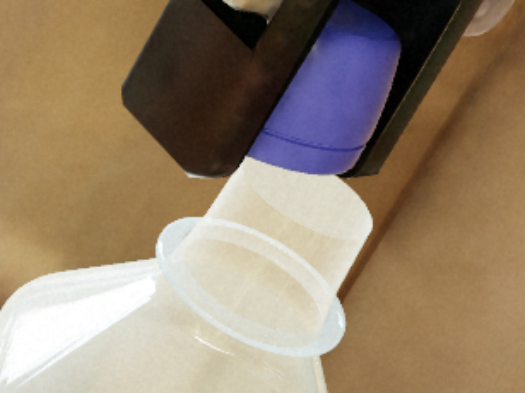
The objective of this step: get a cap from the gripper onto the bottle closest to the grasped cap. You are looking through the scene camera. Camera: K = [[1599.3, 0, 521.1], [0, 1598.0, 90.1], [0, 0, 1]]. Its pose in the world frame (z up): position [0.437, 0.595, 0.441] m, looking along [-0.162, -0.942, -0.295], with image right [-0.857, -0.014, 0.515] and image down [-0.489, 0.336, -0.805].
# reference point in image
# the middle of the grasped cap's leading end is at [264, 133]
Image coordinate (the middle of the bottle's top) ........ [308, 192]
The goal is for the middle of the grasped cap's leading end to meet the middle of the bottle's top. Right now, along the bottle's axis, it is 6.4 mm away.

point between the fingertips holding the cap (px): [248, 145]
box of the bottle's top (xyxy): [242, 148, 372, 238]
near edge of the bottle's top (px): [293, 221]
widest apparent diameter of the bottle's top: 147 px
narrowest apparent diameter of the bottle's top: 60 px
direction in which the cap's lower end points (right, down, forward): [-0.39, 0.90, 0.21]
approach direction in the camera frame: [-0.52, 0.80, 0.29]
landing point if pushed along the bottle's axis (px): [245, 166]
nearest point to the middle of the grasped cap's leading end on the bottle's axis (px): [328, 160]

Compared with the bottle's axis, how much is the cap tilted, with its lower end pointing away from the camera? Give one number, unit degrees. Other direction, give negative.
-6

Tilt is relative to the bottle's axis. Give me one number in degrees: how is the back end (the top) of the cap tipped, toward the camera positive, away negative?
-6°

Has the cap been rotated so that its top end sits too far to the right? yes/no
no

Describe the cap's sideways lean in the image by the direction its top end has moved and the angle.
Left, 9°

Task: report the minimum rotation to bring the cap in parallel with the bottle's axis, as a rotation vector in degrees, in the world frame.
[-6, -8, 0]

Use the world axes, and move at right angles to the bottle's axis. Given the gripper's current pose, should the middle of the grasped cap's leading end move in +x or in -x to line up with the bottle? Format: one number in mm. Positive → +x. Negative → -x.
-11

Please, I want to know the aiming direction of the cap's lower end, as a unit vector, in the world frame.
[-0.14, 0.11, -0.98]

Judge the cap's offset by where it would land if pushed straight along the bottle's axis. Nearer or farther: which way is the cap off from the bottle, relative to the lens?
Nearer
